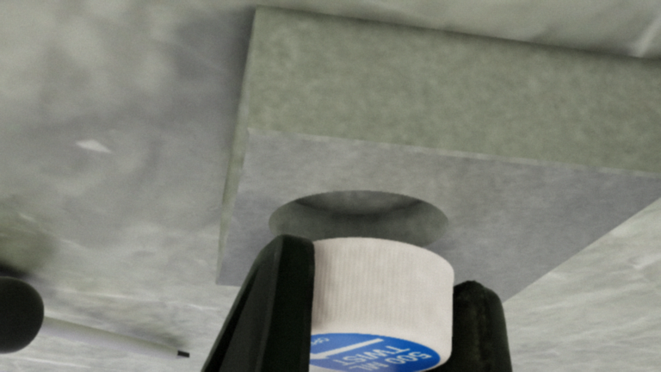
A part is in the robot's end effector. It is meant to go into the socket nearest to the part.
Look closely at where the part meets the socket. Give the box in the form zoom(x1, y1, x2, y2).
zoom(210, 2, 580, 372)
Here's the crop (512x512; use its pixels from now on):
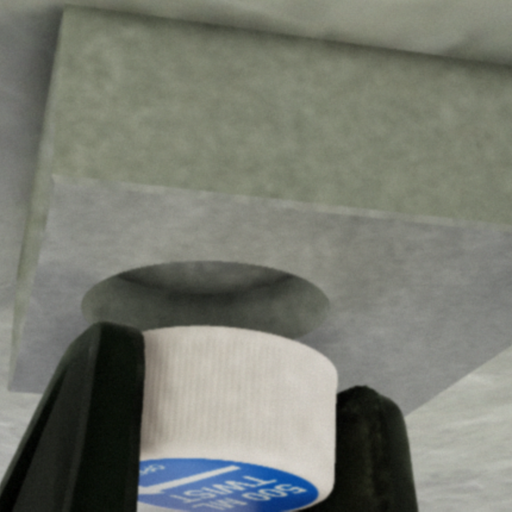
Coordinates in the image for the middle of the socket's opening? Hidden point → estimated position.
[205, 311]
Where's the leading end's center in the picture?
[217, 371]
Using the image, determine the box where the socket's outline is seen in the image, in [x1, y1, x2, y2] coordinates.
[81, 260, 329, 352]
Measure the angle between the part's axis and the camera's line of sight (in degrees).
70
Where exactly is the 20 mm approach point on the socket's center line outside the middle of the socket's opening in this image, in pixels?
[204, 469]
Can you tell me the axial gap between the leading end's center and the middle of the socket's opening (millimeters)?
7
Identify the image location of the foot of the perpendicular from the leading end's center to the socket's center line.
[204, 364]
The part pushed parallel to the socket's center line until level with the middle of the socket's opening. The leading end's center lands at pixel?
[217, 319]
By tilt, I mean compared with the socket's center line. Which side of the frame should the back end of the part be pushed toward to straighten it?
Right
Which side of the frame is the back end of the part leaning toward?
Left
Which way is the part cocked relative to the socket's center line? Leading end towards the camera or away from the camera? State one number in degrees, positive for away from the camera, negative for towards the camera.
2
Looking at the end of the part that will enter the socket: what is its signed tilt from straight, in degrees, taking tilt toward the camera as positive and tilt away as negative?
-2°
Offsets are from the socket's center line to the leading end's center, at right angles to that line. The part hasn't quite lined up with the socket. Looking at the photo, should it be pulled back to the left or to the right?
It should be pulled back to the left.
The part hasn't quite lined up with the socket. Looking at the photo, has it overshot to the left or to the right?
It has overshot to the right.
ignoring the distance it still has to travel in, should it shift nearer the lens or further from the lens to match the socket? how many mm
nearer the lens, 3 mm
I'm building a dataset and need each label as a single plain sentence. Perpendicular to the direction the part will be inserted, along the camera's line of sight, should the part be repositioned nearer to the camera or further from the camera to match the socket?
It should be repositioned nearer to the camera.
